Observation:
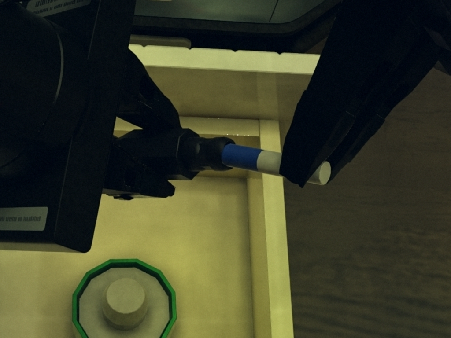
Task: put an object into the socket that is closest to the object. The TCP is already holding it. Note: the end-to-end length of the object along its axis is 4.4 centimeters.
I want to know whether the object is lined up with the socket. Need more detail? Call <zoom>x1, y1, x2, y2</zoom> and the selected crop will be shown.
<zoom>180, 80, 310, 210</zoom>
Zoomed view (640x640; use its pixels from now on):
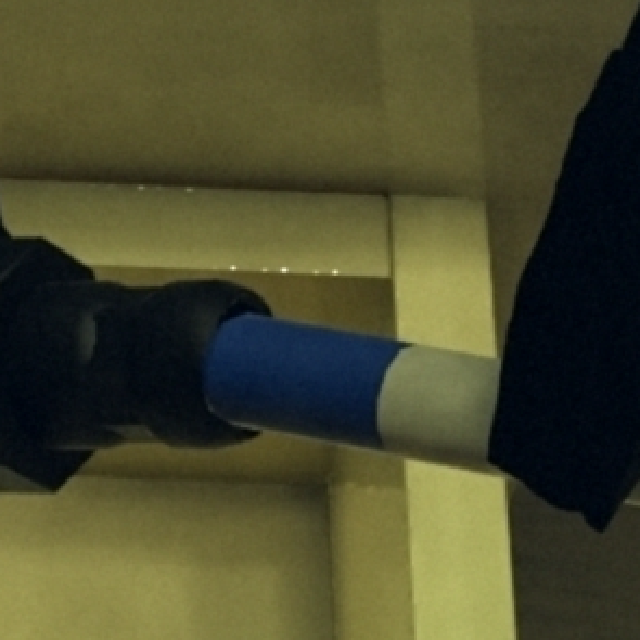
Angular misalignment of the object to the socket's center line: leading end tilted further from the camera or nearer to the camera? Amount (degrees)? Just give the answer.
further, 4°
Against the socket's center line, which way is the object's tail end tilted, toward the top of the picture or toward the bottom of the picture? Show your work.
Leading end at (228, 366)
20 mm back along its center line: (441, 407)
If it were straight, that would be at (452, 365)
The difference has a component of 41.4 px toward the bottom of the picture
At about 12.91 px/mm, that's 41.4 / 12.91 = 3.2 mm
Its tail end leans asin(3.2 / 20) = 9° that way, so its leading end points toward the top of the picture
Answer: down
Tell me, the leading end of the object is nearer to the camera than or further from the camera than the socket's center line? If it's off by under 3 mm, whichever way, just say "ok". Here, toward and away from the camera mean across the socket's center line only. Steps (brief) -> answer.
Leading end at (228, 366), socket at (246, 365)
Gap along the axis ≈ 2.4 mm
Pushed straight in, it lands at (202, 366)
Its miss has a component of 44.2 px nearer to the camera
Scale that way ≈ 6.13 px/mm
Offset = 44.2 / 6.13 = 7.2 mm
Answer: nearer
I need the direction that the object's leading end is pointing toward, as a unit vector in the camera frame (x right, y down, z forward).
[-0.82, -0.17, 0.54]
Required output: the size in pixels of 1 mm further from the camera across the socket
6.0
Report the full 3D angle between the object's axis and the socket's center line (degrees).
10°
